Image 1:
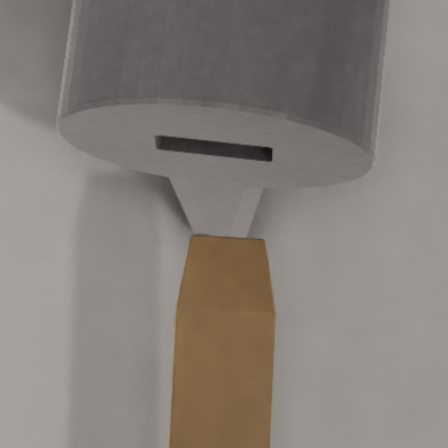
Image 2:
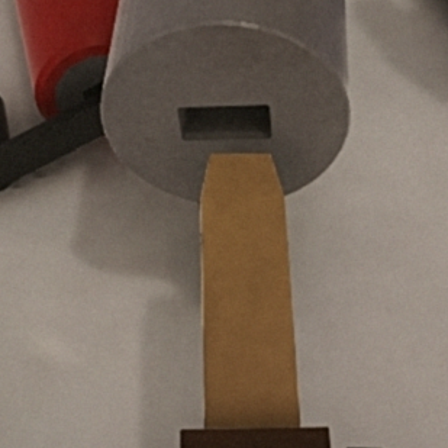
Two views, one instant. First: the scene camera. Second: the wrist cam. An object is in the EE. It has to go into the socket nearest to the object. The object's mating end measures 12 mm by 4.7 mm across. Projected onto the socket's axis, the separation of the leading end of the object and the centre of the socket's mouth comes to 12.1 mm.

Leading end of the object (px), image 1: [227, 237]
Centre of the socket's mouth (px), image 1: [213, 148]
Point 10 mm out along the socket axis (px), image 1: [204, 225]
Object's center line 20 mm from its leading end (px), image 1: [219, 401]
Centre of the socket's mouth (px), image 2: [225, 123]
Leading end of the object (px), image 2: [240, 156]
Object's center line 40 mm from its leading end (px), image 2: [250, 405]
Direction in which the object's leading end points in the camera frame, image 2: [-0.03, -0.83, 0.56]
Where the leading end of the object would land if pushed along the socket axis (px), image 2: [242, 101]
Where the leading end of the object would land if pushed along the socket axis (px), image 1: [238, 142]
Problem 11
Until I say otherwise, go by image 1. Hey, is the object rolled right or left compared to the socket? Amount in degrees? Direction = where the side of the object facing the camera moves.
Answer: Right, 6°
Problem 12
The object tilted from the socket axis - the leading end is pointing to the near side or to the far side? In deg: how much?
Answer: Near side, 8°
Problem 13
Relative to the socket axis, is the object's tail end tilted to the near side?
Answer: No
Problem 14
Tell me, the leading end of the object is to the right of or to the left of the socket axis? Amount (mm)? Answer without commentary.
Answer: Right, 3 mm
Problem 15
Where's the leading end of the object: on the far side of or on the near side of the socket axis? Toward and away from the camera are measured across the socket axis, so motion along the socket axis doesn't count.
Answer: Near side
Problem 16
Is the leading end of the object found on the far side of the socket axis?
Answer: No
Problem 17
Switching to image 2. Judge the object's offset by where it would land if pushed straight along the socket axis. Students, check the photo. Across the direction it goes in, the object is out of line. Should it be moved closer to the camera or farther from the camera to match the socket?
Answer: Farther
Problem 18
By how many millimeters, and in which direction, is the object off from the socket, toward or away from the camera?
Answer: 5 mm toward the camera
